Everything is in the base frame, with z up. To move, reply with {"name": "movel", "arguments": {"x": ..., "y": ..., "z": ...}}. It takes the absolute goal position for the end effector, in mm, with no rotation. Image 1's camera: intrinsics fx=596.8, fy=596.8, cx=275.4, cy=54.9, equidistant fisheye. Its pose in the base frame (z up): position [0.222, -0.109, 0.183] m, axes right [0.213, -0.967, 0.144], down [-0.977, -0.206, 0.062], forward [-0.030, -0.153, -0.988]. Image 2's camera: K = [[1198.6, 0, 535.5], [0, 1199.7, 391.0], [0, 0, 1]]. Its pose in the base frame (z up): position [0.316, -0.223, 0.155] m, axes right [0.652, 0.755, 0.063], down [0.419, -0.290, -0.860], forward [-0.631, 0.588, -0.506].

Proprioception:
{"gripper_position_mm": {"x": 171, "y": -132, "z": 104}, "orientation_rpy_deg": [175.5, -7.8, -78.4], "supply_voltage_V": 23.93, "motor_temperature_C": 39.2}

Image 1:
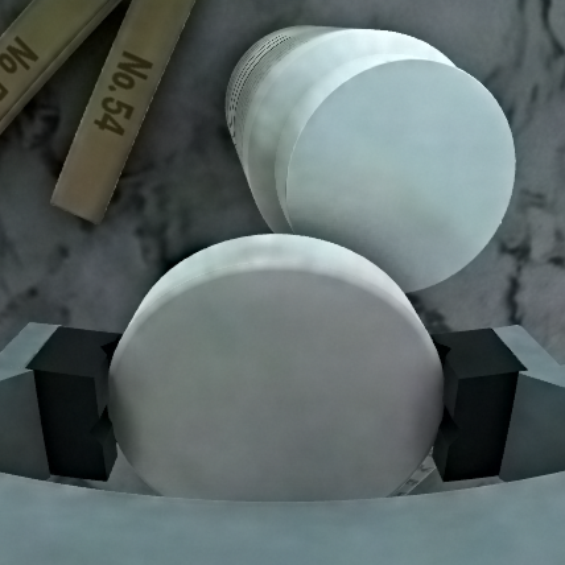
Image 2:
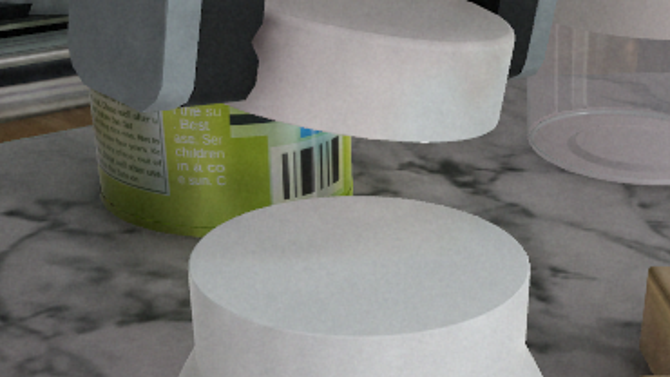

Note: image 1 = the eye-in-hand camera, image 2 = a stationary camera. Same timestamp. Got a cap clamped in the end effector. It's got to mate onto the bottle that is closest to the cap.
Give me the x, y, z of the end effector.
{"x": 171, "y": -132, "z": 104}
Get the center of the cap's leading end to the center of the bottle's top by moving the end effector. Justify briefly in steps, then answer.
Now at {"x": 171, "y": -132, "z": 104}
Move by {"x": 32, "y": -17, "z": -10}
x: 171 + 32 = 203
y: -132 - 17 = -149
z: 104 - 10 = 94
Answer: {"name": "movel", "arguments": {"x": 203, "y": -149, "z": 94}}
